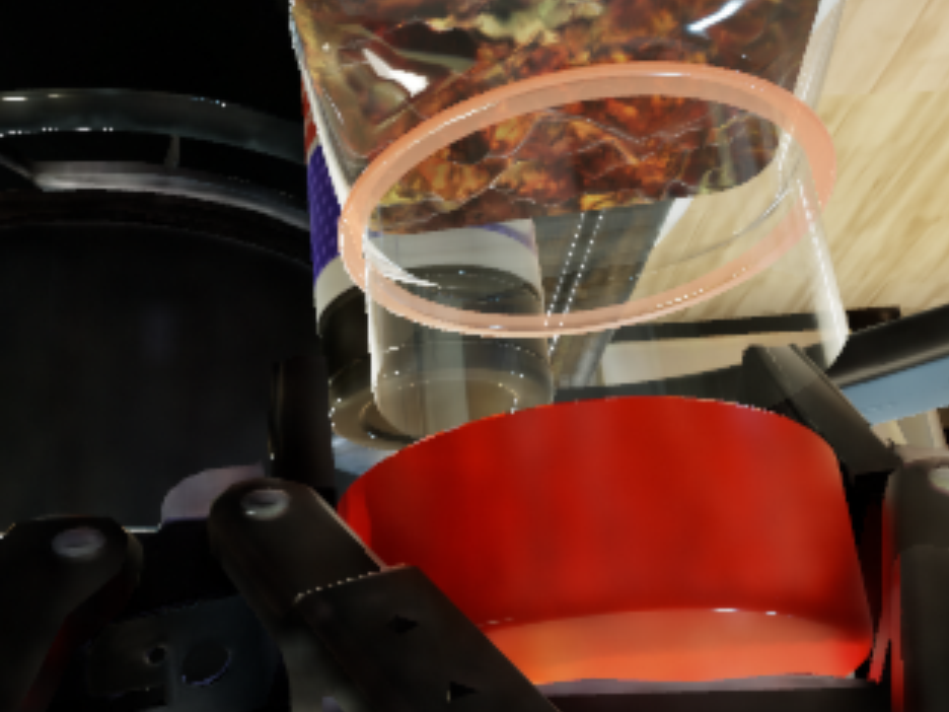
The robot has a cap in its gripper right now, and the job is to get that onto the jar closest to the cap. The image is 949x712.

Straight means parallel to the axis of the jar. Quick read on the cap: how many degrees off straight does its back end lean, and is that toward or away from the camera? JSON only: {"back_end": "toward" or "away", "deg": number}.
{"back_end": "toward", "deg": 5}

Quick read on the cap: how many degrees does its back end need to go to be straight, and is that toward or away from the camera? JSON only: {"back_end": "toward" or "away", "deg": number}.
{"back_end": "away", "deg": 5}

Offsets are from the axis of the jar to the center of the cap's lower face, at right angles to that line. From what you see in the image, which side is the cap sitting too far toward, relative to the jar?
The left

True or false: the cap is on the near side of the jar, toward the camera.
False
